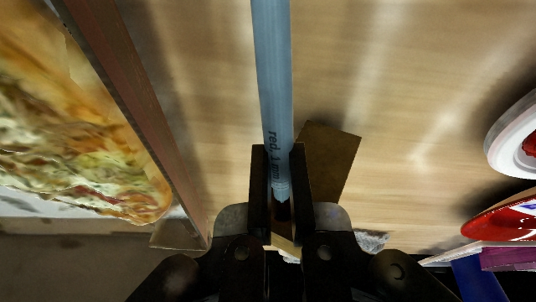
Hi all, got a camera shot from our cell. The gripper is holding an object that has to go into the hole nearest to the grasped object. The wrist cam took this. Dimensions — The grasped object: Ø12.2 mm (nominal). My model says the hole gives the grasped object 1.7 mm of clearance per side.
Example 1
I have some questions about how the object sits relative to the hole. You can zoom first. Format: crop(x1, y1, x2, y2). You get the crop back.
crop(220, 140, 320, 240)
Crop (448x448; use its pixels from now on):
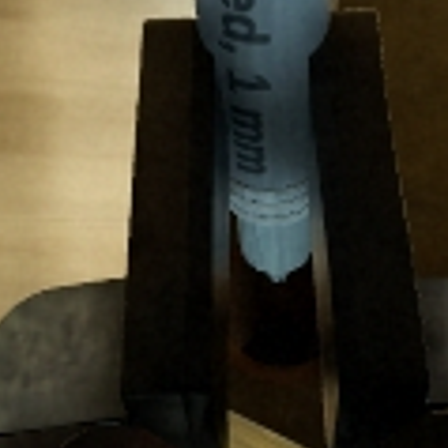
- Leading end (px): (278,276)
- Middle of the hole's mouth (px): (282,305)
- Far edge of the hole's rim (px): (278,247)
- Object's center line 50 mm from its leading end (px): (263,22)
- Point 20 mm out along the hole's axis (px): (278,242)
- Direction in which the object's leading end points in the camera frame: [0.08, 0.63, 0.77]
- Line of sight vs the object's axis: 27 deg
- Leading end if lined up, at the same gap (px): (281,298)
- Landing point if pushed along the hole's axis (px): (279,284)
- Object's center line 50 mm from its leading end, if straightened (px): (266,63)
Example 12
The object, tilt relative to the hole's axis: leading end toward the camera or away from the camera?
Toward
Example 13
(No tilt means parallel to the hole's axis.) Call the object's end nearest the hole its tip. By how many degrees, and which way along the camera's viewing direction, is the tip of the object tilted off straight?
5° toward the camera
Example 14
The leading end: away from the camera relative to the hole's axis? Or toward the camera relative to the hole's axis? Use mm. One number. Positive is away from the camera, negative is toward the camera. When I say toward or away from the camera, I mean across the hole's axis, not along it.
2.9
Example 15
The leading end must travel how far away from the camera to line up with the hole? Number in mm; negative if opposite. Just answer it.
-2.9
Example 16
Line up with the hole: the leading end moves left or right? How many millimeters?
Right, 0.2 mm
